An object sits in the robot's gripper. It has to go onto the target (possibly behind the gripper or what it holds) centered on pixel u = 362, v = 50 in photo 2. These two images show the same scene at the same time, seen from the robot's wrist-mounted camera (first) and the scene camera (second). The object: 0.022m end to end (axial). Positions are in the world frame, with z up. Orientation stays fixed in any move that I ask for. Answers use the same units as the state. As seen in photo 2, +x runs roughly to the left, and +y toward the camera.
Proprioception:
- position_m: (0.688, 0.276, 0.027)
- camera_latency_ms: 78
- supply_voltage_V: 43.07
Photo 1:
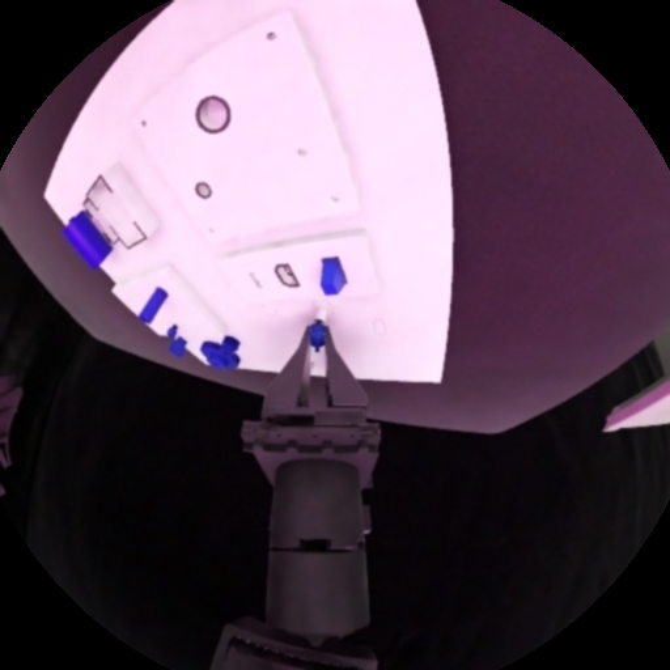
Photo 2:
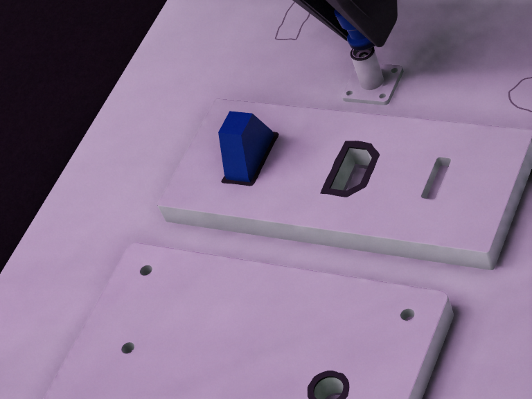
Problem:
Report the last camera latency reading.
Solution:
78 ms

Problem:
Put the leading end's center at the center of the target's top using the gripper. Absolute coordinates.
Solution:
(0.691, 0.279, 0.024)
